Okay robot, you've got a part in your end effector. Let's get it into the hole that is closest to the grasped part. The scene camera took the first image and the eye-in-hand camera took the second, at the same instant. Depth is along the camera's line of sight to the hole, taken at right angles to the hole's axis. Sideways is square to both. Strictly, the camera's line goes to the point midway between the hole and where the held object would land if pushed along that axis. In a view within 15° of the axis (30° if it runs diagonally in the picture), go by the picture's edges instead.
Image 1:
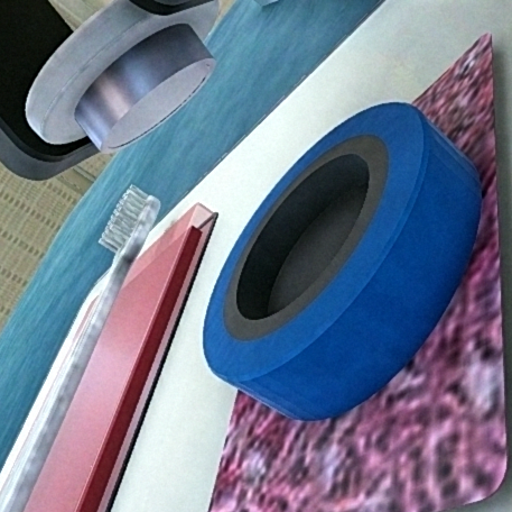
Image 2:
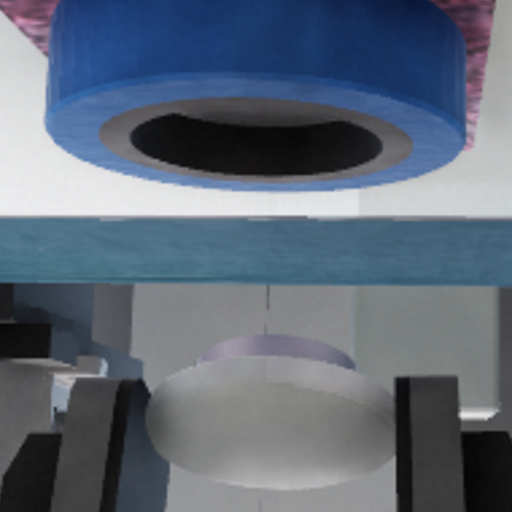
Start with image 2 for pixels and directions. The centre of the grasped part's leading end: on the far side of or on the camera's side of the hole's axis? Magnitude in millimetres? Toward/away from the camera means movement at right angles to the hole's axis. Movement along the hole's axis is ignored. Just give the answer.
0 mm
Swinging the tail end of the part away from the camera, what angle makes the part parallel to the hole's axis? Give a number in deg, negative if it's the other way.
23.1
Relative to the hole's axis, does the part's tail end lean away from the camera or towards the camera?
Towards
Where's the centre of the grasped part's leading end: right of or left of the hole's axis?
Right
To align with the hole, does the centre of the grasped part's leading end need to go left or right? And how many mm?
Left, 3 mm
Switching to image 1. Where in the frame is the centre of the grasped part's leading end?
[158, 108]
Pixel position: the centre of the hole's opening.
[296, 235]
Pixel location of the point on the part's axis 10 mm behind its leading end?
[109, 42]
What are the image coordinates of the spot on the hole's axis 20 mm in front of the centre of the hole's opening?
[192, 156]
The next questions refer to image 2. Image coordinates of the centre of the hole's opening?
[257, 145]
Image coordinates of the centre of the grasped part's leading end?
[277, 375]
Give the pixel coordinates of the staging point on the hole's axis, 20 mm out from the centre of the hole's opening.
[251, 310]
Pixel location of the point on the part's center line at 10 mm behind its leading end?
[272, 454]
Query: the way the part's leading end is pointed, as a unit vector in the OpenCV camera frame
[0.02, -0.84, 0.54]
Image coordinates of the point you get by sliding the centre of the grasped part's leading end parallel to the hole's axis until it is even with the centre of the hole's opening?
[283, 146]
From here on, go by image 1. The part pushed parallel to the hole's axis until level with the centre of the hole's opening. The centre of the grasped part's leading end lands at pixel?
[310, 226]
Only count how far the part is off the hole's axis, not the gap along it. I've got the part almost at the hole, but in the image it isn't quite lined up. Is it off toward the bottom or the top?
top
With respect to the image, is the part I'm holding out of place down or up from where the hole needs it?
up
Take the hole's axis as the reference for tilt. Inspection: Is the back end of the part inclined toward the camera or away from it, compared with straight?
The back end is inclined 17.0° away from the camera.
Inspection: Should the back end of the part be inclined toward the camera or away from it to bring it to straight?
The back end should be inclined 17.0° toward the camera.
